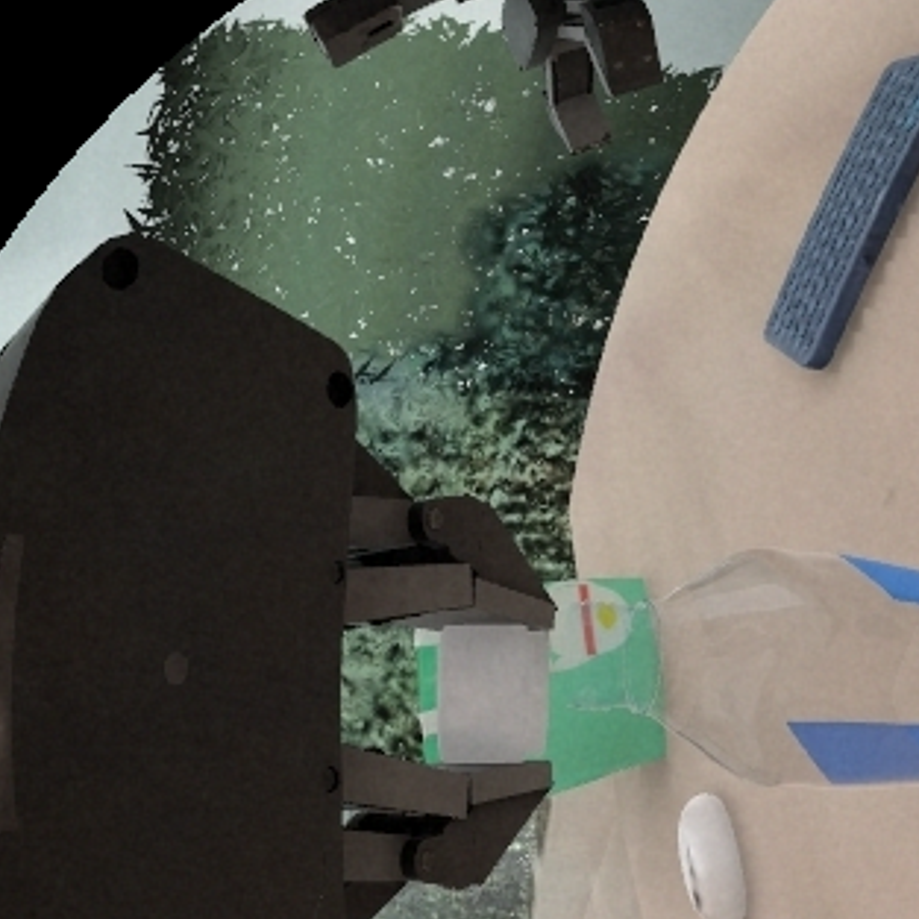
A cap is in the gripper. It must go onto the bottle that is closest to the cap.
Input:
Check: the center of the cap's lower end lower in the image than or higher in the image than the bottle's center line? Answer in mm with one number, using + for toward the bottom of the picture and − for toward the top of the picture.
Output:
9.2
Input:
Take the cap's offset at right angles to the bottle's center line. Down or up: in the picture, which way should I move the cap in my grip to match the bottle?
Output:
up
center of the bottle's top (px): (578, 655)
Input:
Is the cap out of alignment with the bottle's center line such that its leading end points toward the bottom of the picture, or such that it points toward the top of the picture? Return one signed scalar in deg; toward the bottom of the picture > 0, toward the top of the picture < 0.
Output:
0
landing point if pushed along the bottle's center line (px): (579, 693)
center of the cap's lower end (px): (542, 693)
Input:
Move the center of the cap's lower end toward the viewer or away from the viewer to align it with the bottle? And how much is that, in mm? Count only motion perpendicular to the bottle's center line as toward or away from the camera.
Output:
Can't tell exactly from this view: somewhere between 8.0 mm toward and 7.0 mm away. I'd look again from closer, or from another side.
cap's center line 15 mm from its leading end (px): (480, 693)
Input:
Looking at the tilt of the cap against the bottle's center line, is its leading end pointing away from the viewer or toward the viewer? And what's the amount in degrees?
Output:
4° toward
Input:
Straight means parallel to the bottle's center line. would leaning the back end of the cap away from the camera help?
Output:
no
